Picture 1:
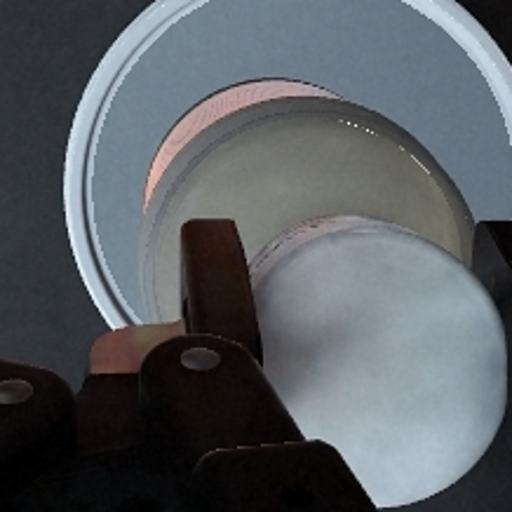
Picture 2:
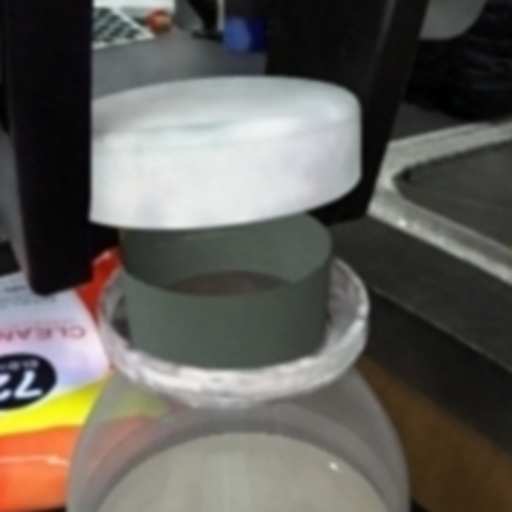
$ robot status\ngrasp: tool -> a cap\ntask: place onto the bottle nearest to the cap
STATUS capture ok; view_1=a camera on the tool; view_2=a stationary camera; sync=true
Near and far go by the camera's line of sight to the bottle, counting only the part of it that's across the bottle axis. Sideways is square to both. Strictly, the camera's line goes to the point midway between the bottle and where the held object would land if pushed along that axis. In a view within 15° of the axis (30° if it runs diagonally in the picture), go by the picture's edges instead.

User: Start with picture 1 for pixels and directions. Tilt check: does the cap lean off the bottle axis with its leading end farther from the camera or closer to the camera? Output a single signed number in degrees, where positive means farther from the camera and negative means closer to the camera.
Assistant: 4

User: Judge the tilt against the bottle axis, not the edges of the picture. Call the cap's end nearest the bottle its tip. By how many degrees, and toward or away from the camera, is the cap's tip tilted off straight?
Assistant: 4 degrees, away from the camera.

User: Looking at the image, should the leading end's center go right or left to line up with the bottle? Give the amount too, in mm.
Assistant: 0 mm

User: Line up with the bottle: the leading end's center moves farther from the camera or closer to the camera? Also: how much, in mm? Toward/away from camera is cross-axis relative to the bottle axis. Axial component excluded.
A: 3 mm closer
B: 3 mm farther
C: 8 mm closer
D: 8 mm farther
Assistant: B

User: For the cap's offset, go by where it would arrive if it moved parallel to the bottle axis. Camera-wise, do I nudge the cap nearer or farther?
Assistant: farther
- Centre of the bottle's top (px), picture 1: (353, 341)
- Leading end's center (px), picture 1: (360, 354)
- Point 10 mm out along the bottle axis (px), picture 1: (364, 360)
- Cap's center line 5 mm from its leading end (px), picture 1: (366, 362)
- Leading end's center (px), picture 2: (209, 174)
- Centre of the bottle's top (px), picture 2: (232, 288)
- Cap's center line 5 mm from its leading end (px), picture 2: (205, 134)
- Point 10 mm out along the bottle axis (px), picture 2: (229, 217)
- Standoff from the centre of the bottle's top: 15 mm
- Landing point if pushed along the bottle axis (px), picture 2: (215, 283)
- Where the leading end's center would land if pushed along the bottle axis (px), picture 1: (343, 325)
